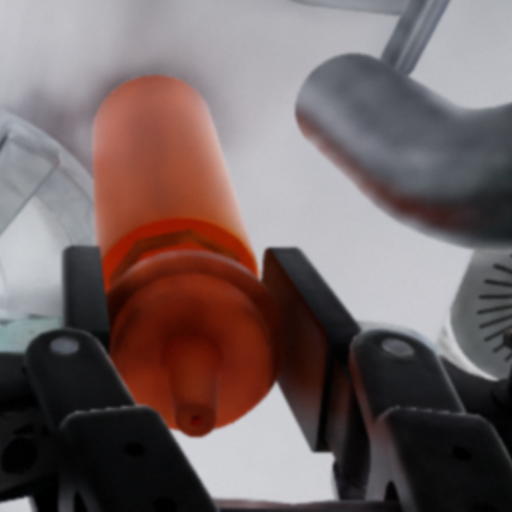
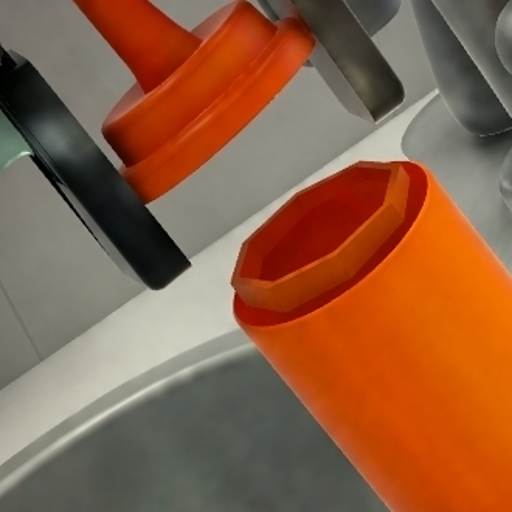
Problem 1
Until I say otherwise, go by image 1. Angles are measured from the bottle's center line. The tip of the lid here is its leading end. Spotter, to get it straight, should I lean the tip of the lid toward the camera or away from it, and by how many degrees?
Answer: Toward the camera, 12.8°
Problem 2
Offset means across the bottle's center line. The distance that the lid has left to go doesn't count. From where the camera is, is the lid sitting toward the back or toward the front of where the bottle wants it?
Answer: front
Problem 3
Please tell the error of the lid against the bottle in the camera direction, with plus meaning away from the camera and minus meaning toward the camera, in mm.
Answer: -3.8 mm
